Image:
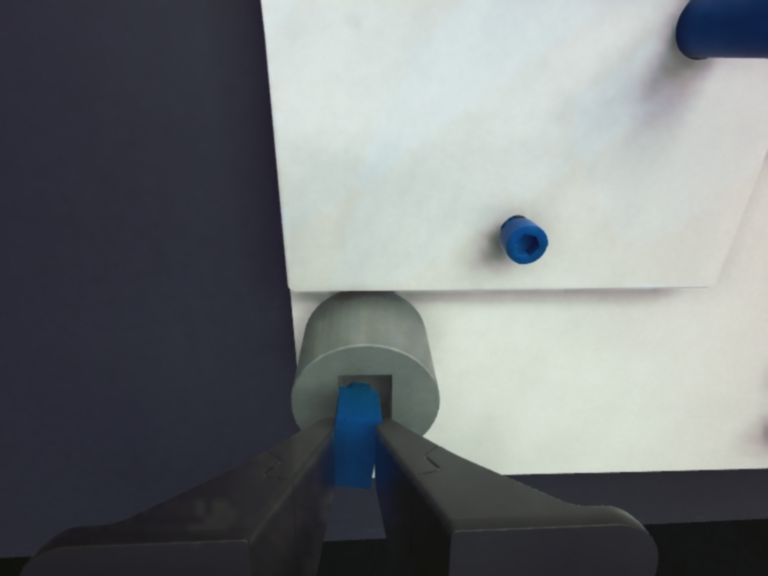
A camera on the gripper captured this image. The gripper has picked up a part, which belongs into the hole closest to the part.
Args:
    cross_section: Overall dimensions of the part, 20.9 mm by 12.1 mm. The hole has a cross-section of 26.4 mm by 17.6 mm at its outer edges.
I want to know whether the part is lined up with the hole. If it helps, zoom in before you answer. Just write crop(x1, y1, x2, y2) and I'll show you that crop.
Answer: crop(250, 300, 460, 510)
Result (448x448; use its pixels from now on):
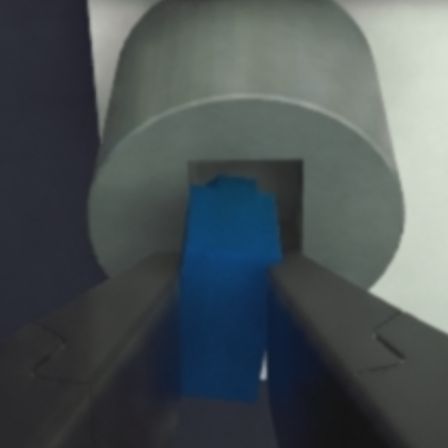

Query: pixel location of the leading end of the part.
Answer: [222, 226]

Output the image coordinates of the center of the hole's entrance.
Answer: [246, 226]

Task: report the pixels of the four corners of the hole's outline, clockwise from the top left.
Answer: [187, 160], [304, 158], [301, 286], [193, 289]

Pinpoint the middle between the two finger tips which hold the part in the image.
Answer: [232, 273]

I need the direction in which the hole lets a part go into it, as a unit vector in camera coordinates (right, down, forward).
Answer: [-0.04, -0.47, 0.88]

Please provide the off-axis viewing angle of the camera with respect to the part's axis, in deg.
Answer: 27.8°

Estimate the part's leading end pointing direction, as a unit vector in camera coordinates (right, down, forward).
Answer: [-0.06, -0.23, 0.97]

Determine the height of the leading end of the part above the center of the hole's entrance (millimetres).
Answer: 3 mm

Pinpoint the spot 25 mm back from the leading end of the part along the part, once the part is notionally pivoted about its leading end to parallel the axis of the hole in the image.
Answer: [218, 362]

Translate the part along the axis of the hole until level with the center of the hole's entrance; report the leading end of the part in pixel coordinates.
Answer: [223, 214]

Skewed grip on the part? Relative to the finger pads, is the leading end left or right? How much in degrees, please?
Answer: Left, 0.2°

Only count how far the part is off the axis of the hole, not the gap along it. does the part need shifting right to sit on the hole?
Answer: yes

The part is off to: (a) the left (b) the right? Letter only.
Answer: a

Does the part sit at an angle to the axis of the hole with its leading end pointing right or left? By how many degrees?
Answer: Left, 1.0°

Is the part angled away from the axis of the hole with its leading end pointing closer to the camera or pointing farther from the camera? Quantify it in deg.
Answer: Farther, 15.0°

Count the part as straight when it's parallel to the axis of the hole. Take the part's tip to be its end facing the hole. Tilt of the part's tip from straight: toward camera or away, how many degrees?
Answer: Away, 15.0°

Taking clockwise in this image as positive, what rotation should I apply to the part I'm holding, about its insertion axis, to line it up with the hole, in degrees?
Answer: -9.9°

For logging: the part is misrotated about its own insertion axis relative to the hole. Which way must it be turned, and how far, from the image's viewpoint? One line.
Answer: counterclockwise 9.9 degrees

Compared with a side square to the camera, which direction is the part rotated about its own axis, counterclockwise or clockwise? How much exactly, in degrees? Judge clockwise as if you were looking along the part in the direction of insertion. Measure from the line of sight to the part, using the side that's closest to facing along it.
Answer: Clockwise, 8.5°

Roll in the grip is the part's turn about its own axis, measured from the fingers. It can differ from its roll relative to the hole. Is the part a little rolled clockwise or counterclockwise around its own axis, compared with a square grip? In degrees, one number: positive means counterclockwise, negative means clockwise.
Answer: -9.3

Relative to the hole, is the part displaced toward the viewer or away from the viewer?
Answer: Toward the viewer
